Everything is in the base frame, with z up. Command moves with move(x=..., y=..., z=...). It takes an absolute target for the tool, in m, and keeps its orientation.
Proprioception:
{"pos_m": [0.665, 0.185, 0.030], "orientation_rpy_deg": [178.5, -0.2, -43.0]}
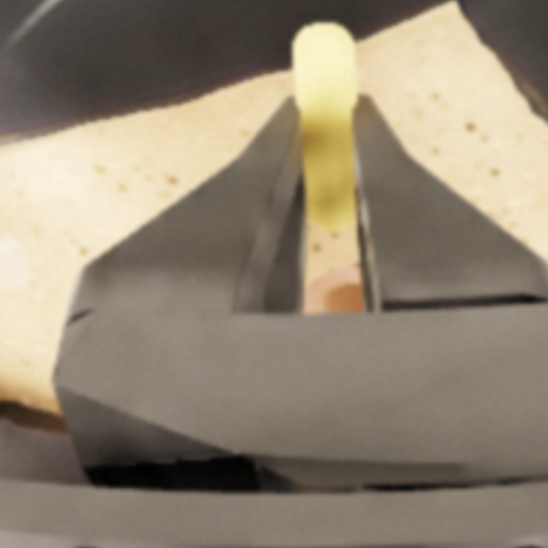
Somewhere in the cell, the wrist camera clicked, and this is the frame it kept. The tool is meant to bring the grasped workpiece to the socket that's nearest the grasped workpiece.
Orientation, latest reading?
[178.5, -0.2, -43.0]
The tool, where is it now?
[0.665, 0.185, 0.030]
